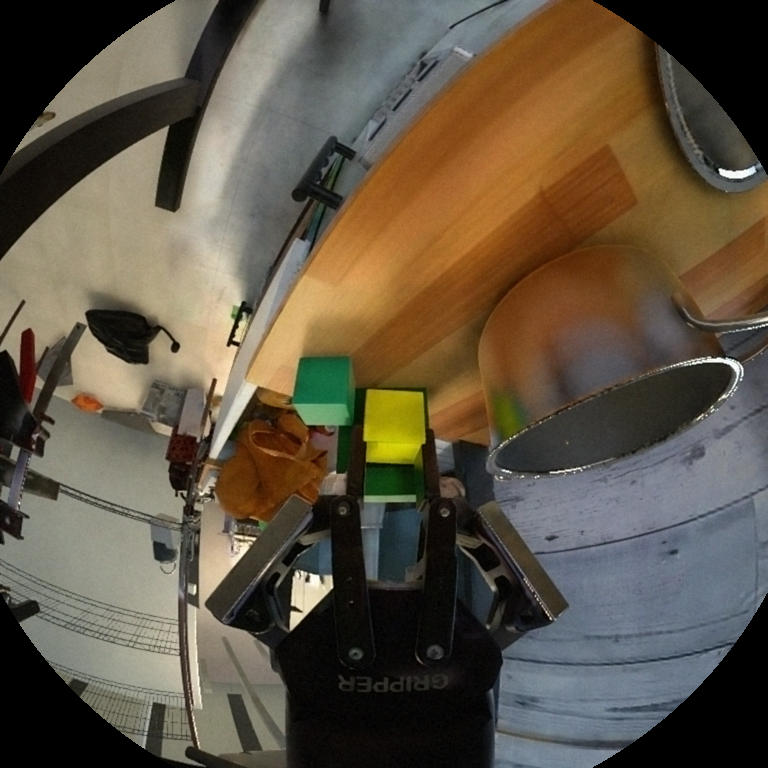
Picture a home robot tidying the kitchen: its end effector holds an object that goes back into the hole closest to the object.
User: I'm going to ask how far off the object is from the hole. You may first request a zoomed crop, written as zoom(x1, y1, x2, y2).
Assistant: zoom(340, 380, 440, 480)
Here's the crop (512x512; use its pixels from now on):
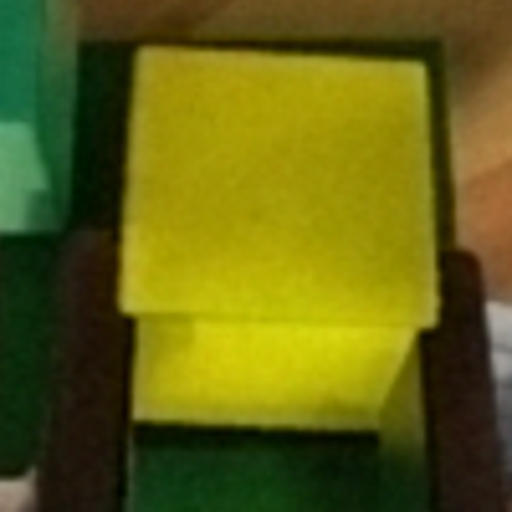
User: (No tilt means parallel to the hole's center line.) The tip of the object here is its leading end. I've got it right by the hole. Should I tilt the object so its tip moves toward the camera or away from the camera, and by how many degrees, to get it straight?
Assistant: Tip away from the camera, 4°
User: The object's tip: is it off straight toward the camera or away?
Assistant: Toward, by 4°.
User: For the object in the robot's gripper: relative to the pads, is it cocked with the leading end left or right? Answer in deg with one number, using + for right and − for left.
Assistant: 0
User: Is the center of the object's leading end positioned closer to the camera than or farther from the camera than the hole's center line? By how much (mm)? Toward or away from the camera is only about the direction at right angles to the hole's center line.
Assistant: 0.6 mm closer
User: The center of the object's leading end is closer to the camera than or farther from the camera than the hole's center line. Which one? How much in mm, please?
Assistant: 0.6 mm closer
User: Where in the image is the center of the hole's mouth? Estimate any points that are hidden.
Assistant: (257, 319)
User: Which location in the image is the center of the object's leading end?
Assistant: (254, 304)
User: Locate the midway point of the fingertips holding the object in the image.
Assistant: (270, 282)
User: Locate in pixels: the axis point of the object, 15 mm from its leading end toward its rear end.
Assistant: (267, 245)
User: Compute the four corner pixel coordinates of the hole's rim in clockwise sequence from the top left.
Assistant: (127, 198), (384, 196), (395, 445), (120, 447)
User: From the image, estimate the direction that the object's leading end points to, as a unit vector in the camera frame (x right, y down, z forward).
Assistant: [-0.07, 0.57, 0.82]
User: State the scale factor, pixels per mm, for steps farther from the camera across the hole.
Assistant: 8.2
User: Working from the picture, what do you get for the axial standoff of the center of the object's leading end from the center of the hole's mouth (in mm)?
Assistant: 6.7
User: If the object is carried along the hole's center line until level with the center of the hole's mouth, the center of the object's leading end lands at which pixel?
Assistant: (254, 324)
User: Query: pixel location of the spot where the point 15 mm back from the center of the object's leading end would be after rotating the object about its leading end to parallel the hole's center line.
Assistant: (254, 255)
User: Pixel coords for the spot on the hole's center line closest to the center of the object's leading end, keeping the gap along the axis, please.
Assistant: (257, 299)
